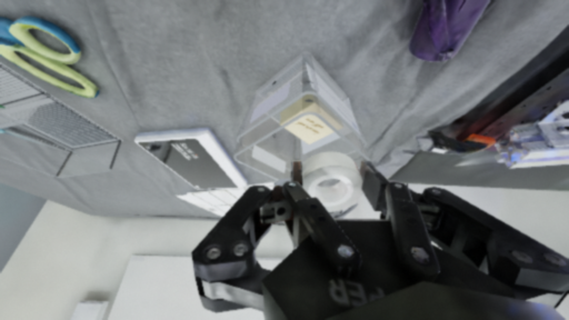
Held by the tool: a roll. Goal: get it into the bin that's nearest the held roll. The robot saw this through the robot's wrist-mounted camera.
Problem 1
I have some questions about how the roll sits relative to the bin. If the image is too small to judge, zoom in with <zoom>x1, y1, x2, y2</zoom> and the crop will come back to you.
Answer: <zoom>190, 0, 510, 320</zoom>
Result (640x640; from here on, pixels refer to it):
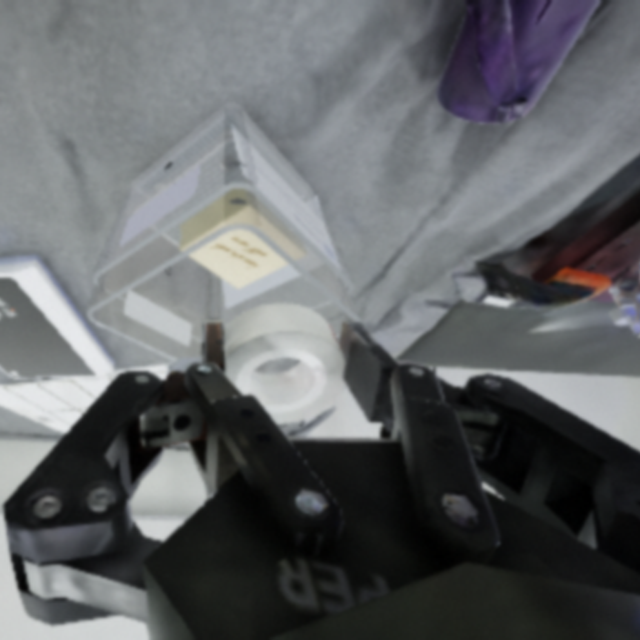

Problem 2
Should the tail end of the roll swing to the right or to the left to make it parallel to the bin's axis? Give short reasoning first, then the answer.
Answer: Leading end at [274, 351]
10 mm back along its center line: [277, 367]
If it were straight, that would be at [275, 372]
The difference has a component of 1.7 px to the right
At about 2.36 px/mm, that's 1.7 / 2.36 = 0.7 mm
Its tail end leans asin(0.7 / 10) = 4° that way, so its leading end points to the left
Final answer: left

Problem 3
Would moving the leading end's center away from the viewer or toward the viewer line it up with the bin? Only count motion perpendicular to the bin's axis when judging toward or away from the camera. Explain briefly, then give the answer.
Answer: Leading end at [274, 351], bin at [223, 321]
Gap along the axis ≈ 18.9 mm
Pushed straight in, it lands at [271, 315]
Its miss has a component of 3.7 px toward the viewer
Scale that way ≈ 1.07 px/mm
Offset = 3.7 / 1.07 = 3.5 mm
Final answer: away

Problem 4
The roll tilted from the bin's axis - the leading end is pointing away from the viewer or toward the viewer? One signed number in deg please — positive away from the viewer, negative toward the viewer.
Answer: +22

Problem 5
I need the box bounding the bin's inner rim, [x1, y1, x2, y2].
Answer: [85, 223, 361, 376]

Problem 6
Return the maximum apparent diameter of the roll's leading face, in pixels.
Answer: 122 px

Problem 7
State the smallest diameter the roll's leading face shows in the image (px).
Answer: 89 px

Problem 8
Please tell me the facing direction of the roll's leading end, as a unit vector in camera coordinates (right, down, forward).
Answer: [0.01, -0.60, 0.80]
